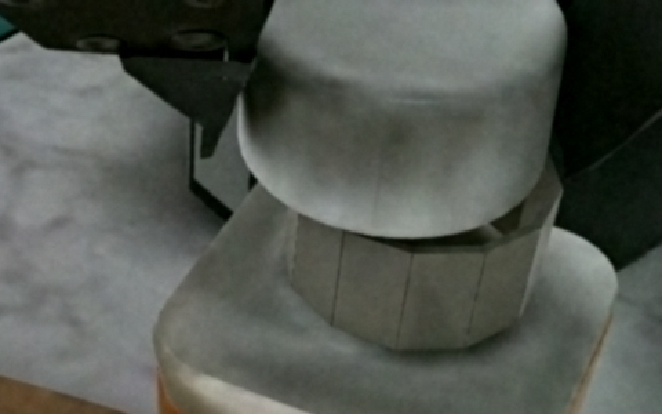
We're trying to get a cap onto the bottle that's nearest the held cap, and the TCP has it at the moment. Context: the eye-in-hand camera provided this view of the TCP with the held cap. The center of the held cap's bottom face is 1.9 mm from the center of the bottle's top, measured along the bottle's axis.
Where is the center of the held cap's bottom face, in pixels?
(389, 145)
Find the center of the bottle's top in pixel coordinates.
(426, 169)
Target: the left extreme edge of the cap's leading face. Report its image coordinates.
(238, 124)
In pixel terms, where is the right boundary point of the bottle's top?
(562, 188)
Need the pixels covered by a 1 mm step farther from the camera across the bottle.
4.3
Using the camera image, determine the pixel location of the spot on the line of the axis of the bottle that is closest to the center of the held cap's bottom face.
(428, 158)
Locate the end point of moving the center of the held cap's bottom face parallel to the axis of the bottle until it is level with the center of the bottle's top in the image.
(387, 156)
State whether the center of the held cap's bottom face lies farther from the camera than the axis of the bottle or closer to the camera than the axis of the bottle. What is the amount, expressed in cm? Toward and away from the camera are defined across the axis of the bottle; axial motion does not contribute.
Farther, 0.18 cm
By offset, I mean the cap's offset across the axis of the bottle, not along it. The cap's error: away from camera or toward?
Away from the camera.
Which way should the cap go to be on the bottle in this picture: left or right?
right
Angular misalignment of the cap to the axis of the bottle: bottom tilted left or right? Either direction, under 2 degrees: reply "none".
none
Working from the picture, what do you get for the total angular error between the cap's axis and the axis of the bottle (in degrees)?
0 degrees
